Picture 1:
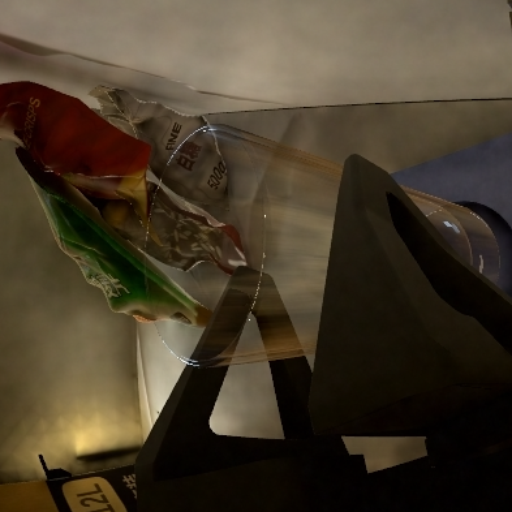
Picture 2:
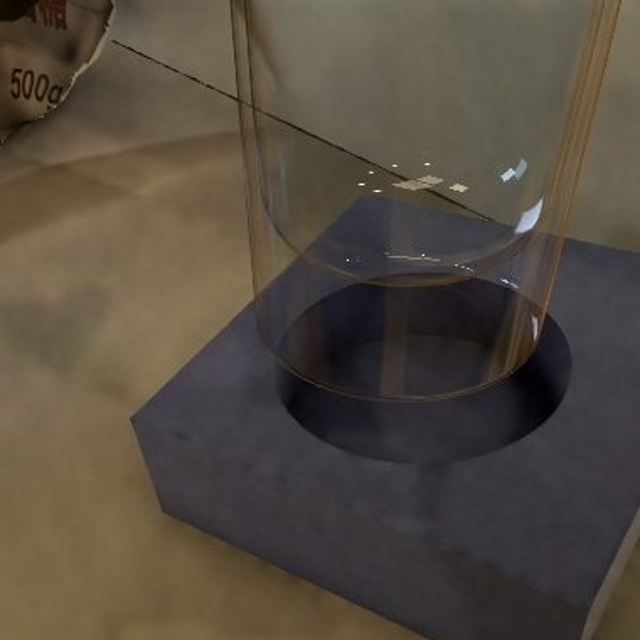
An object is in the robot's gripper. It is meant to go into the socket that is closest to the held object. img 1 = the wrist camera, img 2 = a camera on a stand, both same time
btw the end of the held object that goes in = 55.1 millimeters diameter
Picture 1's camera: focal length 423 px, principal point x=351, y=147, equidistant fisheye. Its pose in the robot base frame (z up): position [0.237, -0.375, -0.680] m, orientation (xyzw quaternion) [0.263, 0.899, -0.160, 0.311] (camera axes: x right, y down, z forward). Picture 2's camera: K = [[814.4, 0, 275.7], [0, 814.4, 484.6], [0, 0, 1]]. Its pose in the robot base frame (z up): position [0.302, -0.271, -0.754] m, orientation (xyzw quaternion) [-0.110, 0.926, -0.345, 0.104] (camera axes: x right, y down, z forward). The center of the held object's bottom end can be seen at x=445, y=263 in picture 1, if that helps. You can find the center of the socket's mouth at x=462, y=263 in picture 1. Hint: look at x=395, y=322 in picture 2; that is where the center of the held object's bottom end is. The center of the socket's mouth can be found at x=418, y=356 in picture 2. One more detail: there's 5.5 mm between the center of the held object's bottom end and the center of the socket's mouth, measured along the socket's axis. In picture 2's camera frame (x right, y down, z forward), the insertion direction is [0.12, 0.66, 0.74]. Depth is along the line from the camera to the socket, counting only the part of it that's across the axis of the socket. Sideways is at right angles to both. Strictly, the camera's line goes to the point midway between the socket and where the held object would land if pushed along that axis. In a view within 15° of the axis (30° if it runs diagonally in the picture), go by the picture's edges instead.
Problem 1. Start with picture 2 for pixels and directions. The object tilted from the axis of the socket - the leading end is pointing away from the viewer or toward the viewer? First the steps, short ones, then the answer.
If it were straight, the object would be seen about 53° from end-on
It's seen about 58° from end-on
Its back end leans 58 - 53 = 5° away from the viewer, so its leading end points toward the viewer
Final answer: toward
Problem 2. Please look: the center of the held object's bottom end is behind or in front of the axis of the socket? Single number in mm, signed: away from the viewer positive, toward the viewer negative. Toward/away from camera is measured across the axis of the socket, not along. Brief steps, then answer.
Picture 2: leading end at x=395, y=322, socket at x=418, y=356
Picture 1: leading end at x=445, y=263, socket at x=462, y=263
Let g be the gap along the axis, d the offset away from picture 2's camera, and s the offset to the right in picture 2
s ≈ -4.5 mm
In picture 2 it looks 6.7 mm out along the axis: 0.77 g + 0.64 d + 0.01 s = 6.7
In picture 1 it looks -1.7 mm across the axis (down is positive): -0.91 d - 0.41 s = -1.7
Solving: g = 5.5 mm, d = 3.9 mm
Final answer: 3.9
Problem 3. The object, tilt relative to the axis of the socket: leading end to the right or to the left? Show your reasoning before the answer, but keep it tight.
Leading end at x=395, y=322
50 mm back along its center line: x=416, y=41
If it were straight, that would be at x=392, y=54
The difference has a component of 24.1 px to the right
At about 6.67 px/mm, that's 24.1 / 6.67 = 3.6 mm
Its back end leans asin(3.6 / 50) = 4° that way, so its leading end points to the left
Final answer: left
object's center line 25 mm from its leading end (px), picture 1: x=417, y=262
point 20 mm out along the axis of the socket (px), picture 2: x=419, y=269
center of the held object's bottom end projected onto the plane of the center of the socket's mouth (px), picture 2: x=395, y=345
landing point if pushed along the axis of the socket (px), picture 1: x=451, y=262
